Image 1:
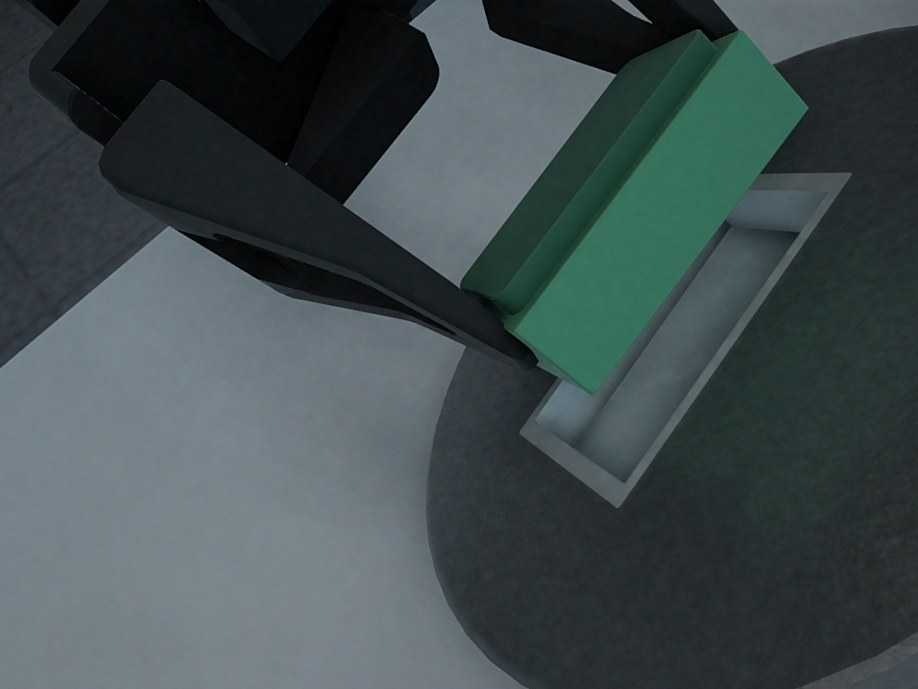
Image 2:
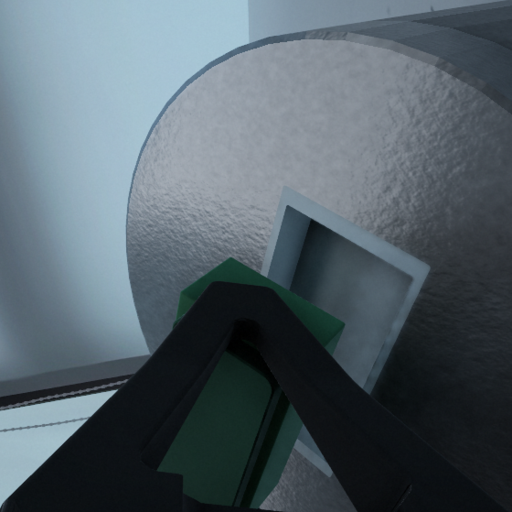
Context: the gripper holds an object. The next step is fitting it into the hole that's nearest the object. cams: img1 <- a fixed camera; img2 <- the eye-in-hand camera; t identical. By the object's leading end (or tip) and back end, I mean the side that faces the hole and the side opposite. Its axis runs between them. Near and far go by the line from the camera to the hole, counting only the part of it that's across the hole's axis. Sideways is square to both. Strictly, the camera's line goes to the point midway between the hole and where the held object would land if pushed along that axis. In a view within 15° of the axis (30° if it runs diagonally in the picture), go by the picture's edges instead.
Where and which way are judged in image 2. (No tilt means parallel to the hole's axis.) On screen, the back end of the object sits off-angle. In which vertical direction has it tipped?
Down

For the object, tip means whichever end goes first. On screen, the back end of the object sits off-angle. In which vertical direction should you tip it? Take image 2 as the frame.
Up

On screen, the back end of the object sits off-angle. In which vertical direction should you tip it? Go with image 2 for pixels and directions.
Up

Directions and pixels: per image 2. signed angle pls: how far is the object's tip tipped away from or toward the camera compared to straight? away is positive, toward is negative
+2.2°

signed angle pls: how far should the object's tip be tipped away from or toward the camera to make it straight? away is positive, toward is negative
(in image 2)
-2.2°

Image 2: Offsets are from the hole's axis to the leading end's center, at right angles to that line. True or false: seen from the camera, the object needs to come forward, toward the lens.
True

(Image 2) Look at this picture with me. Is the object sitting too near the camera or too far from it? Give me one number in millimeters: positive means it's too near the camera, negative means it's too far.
-8.3 mm

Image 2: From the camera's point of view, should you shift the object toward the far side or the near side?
The near side
